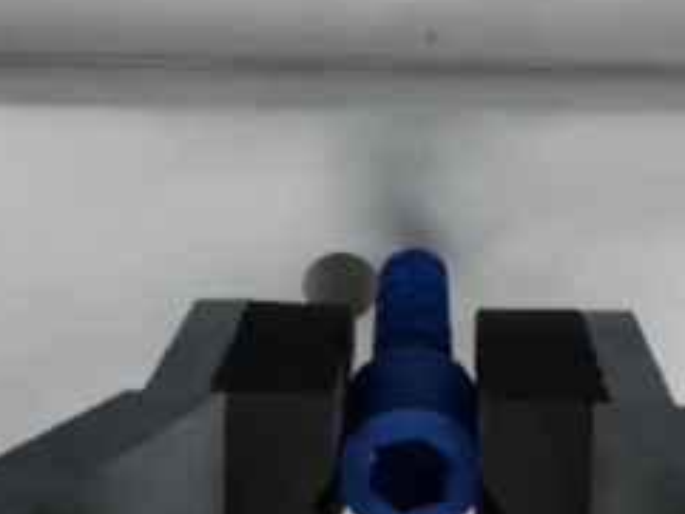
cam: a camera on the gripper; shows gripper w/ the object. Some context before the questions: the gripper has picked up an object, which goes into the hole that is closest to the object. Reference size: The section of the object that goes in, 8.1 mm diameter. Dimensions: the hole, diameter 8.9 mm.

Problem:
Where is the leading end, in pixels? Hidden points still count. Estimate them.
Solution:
(412, 277)

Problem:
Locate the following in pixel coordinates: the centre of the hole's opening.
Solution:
(340, 287)

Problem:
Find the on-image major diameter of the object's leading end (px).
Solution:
71

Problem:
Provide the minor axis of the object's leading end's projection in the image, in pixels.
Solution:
64

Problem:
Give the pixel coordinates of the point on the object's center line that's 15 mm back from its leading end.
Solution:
(411, 366)

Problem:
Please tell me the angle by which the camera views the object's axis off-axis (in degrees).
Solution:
32

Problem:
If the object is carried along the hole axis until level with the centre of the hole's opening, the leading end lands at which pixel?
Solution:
(412, 264)

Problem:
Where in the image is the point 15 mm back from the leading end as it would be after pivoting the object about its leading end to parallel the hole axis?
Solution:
(413, 372)

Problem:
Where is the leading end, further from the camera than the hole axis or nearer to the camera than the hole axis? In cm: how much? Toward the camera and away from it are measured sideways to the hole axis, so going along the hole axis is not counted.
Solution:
0.34 cm nearer

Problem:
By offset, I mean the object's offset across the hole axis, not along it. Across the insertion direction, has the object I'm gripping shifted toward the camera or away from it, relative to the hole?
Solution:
It has shifted toward the camera.
